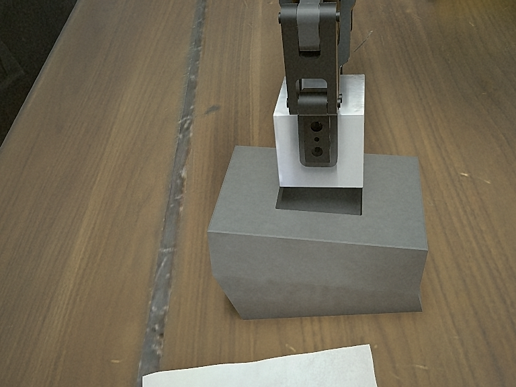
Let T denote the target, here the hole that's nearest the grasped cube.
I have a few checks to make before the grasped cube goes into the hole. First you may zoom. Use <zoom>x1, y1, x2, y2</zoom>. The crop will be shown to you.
<zoom>230, 120, 400, 290</zoom>
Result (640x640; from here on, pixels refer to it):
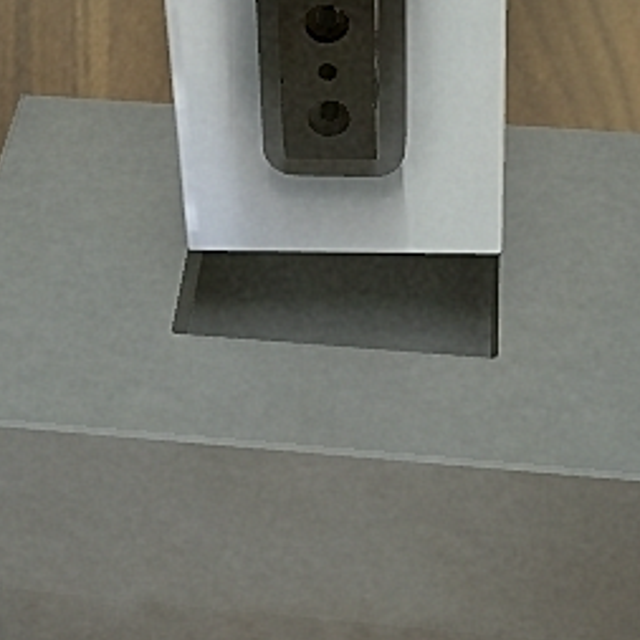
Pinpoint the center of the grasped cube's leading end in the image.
(353, 164)
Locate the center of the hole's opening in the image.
(344, 240)
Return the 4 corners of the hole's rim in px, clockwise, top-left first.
(210, 137), (501, 155), (497, 358), (170, 333)
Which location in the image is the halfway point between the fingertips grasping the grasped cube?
(349, 48)
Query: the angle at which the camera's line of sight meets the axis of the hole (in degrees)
52
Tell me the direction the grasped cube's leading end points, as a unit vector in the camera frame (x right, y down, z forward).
[0.10, 0.81, 0.58]
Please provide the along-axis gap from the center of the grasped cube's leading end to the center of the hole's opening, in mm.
8.2
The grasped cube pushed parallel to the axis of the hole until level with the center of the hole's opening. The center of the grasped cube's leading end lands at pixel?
(351, 201)
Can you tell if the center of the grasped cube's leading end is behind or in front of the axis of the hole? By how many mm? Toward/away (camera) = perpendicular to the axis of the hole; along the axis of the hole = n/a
11.0 mm behind
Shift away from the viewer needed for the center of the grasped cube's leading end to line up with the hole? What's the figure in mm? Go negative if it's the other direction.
-11.0
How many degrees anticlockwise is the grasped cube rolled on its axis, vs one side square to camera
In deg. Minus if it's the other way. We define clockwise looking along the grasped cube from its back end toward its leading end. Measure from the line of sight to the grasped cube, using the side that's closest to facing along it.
-5
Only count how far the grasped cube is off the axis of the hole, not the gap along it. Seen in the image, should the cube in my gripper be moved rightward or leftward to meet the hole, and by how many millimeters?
Leftward, 0.9 mm
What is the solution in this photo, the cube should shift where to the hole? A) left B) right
A
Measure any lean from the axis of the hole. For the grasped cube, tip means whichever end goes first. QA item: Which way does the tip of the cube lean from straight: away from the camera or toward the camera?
The tip leans 3° toward the camera.
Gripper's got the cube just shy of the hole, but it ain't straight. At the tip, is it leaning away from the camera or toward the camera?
Toward
